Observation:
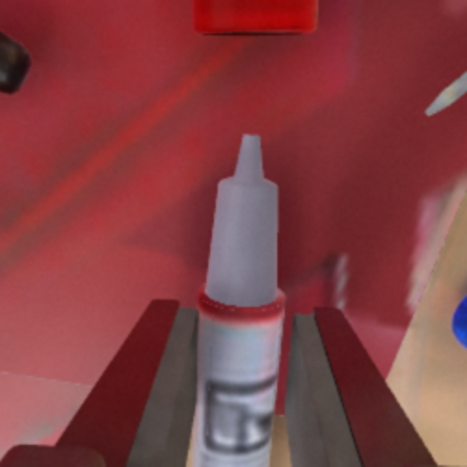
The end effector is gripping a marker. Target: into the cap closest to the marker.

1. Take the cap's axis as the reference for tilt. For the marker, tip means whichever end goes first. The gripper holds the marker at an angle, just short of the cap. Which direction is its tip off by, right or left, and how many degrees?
Right, 4 degrees
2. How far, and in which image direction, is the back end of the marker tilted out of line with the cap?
4° to the left
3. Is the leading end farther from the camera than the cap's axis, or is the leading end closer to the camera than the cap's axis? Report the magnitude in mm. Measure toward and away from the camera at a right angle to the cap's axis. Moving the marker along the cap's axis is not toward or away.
Hard to tell from this view: somewhere between 4.0 mm closer and 27.0 mm farther. I'd look again from closer, or from another side.
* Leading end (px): [251, 135]
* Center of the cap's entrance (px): [254, 33]
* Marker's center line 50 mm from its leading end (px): [230, 423]
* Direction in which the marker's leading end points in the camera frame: [0.06, -0.90, -0.43]
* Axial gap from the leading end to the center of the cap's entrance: 12.8 mm
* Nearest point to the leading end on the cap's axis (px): [252, 137]
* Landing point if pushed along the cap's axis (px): [252, 34]
